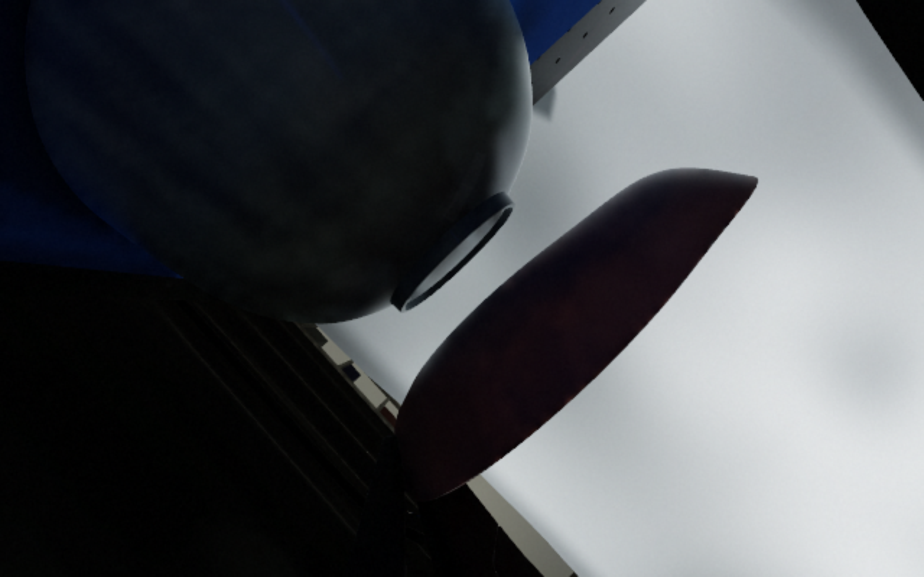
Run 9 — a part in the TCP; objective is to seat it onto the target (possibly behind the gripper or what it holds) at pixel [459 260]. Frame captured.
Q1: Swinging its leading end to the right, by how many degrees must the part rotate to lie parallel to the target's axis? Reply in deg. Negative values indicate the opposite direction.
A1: 0
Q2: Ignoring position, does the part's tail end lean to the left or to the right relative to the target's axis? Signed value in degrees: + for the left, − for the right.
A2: 0
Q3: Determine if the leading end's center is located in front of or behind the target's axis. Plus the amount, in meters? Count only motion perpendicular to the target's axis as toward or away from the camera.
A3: Unclear from this view: somewhere between 0.0080 m in front and 0.0110 m behind. A closer look or another angle would help.
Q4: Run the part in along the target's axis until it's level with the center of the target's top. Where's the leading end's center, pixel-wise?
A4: [466, 255]
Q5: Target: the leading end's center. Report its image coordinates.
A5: [509, 300]
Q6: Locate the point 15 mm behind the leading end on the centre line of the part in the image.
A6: [537, 329]
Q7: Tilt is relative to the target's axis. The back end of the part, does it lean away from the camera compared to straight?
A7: No
